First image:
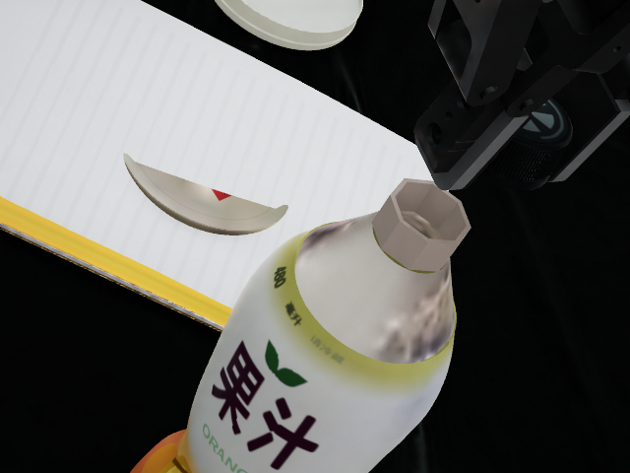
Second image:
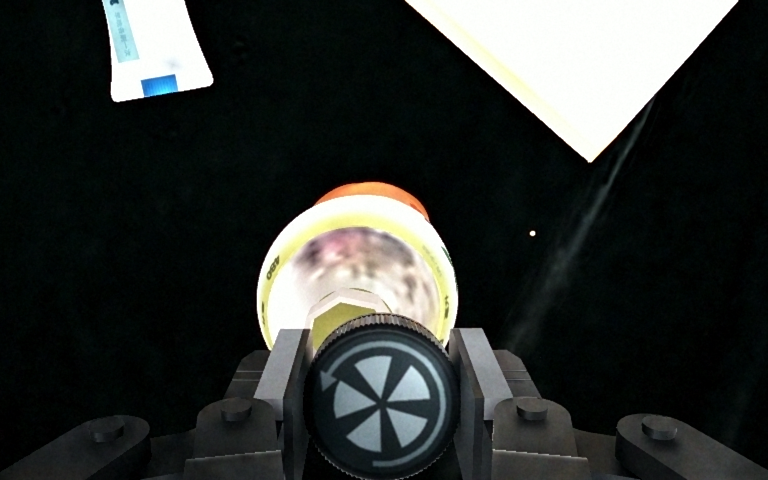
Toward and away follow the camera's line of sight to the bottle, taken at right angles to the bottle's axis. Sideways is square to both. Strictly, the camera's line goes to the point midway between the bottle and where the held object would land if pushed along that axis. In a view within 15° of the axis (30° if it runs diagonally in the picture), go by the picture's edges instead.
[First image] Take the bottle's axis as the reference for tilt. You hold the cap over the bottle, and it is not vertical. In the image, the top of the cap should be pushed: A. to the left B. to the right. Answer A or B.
B
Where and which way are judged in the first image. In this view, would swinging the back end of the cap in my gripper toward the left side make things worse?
Yes
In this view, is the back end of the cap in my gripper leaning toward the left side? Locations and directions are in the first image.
Yes
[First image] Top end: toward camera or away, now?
away
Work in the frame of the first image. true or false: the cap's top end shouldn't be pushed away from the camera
true
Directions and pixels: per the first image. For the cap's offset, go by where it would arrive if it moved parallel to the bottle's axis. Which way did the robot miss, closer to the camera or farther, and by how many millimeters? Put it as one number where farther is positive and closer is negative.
+6.0 mm
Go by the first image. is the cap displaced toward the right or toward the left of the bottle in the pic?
toward the right
